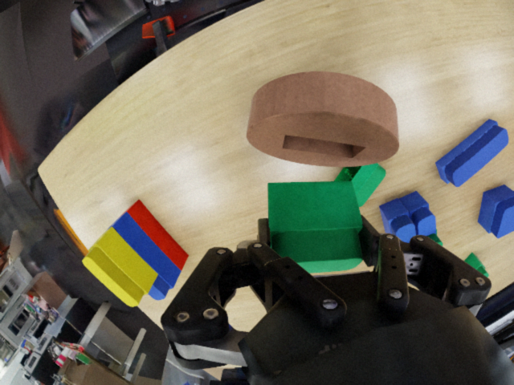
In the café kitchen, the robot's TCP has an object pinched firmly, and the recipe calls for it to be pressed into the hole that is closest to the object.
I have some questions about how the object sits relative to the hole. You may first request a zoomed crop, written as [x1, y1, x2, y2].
[210, 70, 460, 320]
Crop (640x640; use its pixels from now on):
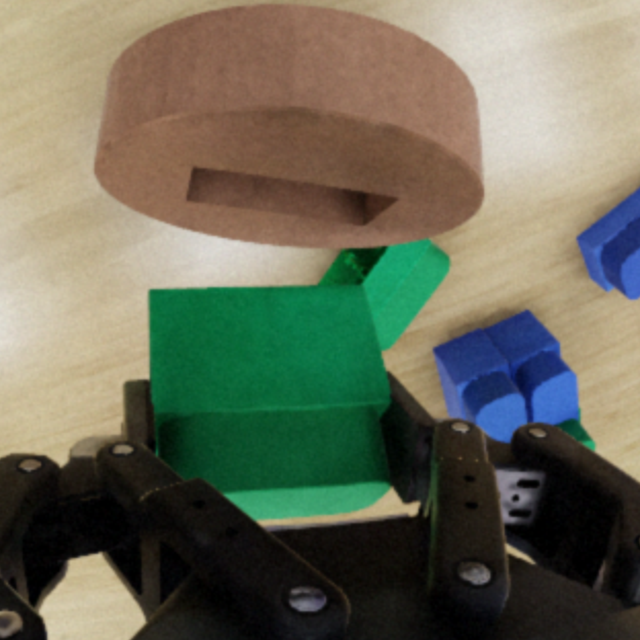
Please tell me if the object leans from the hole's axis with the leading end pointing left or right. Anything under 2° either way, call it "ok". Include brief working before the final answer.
Leading end at [252, 316]
50 mm back along its center line: [272, 475]
If it were straight, that would be at [233, 482]
The difference has a component of 37.7 px right
At about 3.55 px/mm, that's 37.7 / 3.55 = 10.6 mm
Its tail end leans asin(10.6 / 50) = 12° that way, so its leading end points left
=> left
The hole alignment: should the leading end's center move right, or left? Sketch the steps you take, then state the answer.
Leading end at [252, 316], hole at [287, 198]
Gap along the axis ≈ 41.2 mm
Pushed straight in, it lands at [263, 187]
Its miss has a component of 24.8 px left
Scale that way ≈ 3.09 px/mm
Offset = 24.8 / 3.09 = 8.0 mm
=> right
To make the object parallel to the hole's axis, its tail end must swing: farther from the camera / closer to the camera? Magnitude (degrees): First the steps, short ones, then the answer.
If it were straight, the object would be seen about 82° from end-on
It's seen about 57° from end-on
Its tail end leans 82 - 57 = 25° closer to the camera, so its leading end points farther from the camera
=> 25° farther
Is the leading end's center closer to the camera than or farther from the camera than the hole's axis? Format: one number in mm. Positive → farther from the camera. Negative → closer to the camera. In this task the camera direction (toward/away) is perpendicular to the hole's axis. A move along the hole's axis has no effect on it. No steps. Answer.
-8.7
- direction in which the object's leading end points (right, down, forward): [0.00, -0.83, 0.56]
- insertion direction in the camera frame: [0.13, -0.99, 0.12]
